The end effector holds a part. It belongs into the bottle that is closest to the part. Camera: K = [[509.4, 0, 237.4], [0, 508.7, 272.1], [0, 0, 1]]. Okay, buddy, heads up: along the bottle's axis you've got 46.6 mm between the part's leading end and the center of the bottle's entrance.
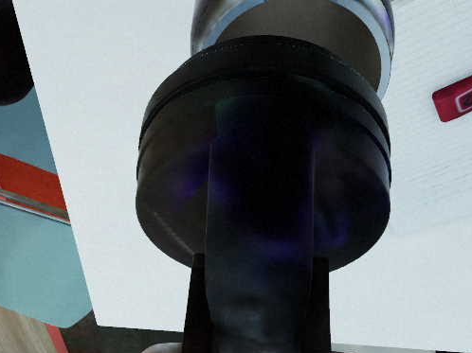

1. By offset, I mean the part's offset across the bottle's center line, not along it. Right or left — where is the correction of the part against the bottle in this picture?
Right
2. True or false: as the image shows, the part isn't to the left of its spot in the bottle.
False
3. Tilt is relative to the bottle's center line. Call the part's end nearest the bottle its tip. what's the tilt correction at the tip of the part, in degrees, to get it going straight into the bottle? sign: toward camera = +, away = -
-5.5°
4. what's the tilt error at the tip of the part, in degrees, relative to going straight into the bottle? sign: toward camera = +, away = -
+5.5°
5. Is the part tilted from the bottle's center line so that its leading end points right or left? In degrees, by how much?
1.6° right
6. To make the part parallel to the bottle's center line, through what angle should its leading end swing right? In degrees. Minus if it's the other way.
-1.6
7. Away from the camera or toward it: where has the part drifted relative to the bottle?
Toward it
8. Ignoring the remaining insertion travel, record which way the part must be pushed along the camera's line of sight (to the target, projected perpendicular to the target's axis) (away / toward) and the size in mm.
Away, 16 mm
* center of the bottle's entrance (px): (292, 83)
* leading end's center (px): (264, 129)
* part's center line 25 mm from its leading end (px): (262, 190)
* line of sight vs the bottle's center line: 35.5°
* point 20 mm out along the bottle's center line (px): (293, 115)
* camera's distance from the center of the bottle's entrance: 22.0 cm
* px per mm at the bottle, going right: 2.5
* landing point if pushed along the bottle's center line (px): (264, 47)
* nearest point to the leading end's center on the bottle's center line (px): (296, 164)
